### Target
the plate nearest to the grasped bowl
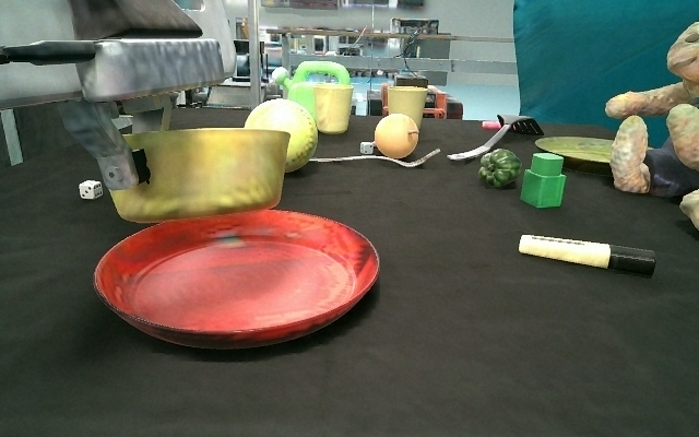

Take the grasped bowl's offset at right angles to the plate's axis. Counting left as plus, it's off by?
25 mm
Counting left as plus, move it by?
-25 mm
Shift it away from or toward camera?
Away
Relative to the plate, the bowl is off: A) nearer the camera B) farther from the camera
A
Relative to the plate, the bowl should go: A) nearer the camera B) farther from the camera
B
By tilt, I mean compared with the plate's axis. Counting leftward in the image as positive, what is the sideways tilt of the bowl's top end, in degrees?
2°
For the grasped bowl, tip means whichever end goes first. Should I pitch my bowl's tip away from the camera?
Yes.
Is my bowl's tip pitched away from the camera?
No.
